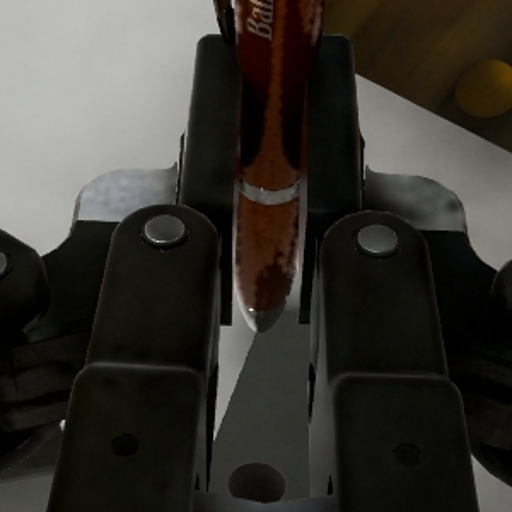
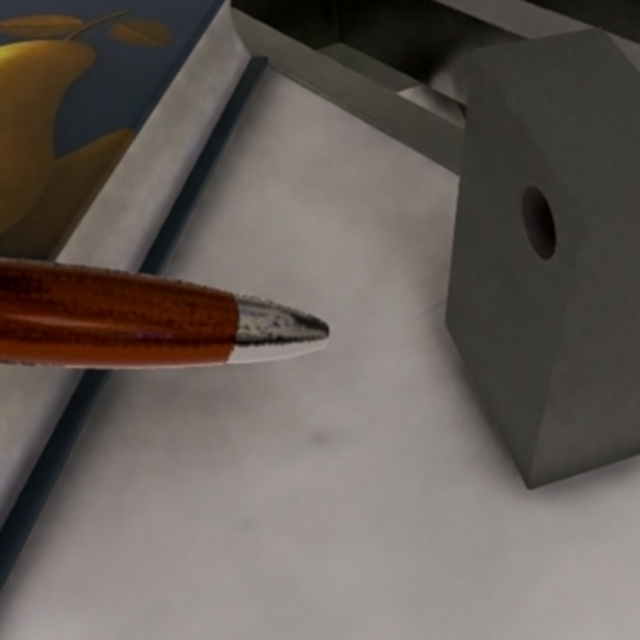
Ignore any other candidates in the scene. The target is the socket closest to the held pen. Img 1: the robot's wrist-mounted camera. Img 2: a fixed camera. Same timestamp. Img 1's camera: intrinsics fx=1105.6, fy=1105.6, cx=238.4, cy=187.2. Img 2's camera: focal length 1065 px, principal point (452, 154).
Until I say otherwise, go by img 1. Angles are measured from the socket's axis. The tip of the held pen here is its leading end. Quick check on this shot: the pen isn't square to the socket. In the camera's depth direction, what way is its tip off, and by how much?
Away from the camera, 22.4°

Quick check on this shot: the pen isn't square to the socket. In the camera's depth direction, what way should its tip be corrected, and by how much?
Toward the camera, 22.4°

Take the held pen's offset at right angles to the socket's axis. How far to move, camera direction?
10 mm toward the camera.

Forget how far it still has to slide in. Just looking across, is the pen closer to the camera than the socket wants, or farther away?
farther away

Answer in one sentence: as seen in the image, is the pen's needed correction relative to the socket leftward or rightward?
Its needed correction is rightward.

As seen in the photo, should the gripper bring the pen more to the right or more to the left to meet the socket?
It should bring it more to the right.
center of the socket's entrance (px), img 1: (256, 484)
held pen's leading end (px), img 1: (260, 324)
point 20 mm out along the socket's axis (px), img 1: (262, 416)
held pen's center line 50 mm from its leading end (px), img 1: (271, 183)
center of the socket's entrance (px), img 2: (538, 222)
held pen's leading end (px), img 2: (325, 334)
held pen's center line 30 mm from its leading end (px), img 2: (117, 318)
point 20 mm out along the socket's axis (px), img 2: (416, 251)
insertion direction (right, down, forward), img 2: [0.93, -0.19, 0.33]
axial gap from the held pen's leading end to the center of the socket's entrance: 35 mm
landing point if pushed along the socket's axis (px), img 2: (541, 279)
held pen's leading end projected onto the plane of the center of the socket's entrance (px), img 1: (250, 449)
